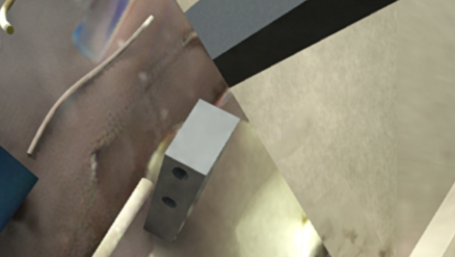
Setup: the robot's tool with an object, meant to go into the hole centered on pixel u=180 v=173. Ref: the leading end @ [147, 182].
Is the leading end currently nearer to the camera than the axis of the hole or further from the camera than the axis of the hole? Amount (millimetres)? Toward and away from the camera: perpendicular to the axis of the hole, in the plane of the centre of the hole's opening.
5.4 mm nearer
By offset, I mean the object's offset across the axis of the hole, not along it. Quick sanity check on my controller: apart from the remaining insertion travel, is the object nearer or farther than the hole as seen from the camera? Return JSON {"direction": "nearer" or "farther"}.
{"direction": "nearer"}
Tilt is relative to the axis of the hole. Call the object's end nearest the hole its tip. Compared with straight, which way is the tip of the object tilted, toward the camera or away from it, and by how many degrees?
Toward the camera, 10°
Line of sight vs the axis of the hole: 58 degrees
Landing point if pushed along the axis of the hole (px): [165, 155]
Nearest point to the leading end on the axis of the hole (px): [163, 200]
